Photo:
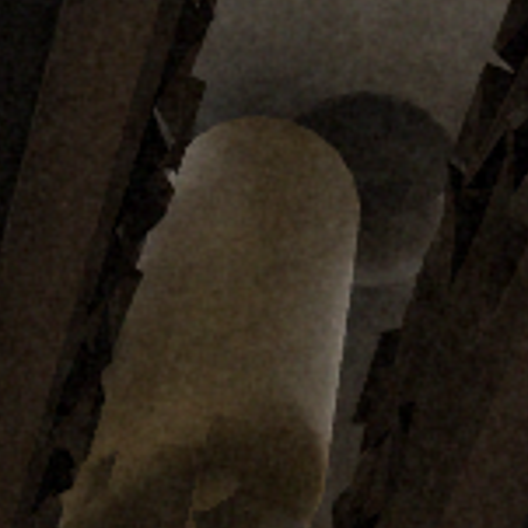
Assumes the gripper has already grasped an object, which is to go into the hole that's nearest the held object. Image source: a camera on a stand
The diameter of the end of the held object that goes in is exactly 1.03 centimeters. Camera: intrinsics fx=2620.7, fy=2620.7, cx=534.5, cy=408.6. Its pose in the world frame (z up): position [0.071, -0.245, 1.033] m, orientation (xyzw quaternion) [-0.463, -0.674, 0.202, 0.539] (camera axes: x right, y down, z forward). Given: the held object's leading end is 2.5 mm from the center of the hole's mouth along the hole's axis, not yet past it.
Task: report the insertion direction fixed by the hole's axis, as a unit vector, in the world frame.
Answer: [-1.00, 0.00, 0.00]
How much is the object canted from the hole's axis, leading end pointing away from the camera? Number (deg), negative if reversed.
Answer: 1
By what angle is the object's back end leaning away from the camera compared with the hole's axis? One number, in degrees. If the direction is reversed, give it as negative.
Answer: -1
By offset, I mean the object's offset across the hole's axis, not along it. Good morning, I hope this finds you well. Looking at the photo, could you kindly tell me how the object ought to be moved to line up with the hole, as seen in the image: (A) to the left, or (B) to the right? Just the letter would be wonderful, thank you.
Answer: B
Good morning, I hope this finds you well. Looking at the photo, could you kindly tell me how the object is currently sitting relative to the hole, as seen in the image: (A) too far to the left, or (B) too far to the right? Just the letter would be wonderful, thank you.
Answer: A
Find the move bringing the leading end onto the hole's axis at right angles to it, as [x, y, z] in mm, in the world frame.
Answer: [0.0, 4.5, 2.9]
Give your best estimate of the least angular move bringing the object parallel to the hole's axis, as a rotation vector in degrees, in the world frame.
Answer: [0, 1, 0]
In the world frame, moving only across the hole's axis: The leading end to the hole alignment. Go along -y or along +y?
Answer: +y
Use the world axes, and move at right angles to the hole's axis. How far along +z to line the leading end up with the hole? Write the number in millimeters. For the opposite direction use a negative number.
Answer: 2.9
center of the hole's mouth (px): [366, 190]
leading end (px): [263, 205]
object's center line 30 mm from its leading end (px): [208, 429]
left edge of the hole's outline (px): [264, 169]
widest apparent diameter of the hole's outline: 204 px
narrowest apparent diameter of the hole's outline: 191 px
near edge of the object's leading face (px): [280, 113]
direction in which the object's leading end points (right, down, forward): [-0.02, -0.39, 0.92]
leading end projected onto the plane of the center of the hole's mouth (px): [267, 190]
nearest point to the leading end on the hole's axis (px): [364, 205]
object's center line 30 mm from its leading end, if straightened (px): [203, 440]
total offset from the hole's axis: 5.4 mm
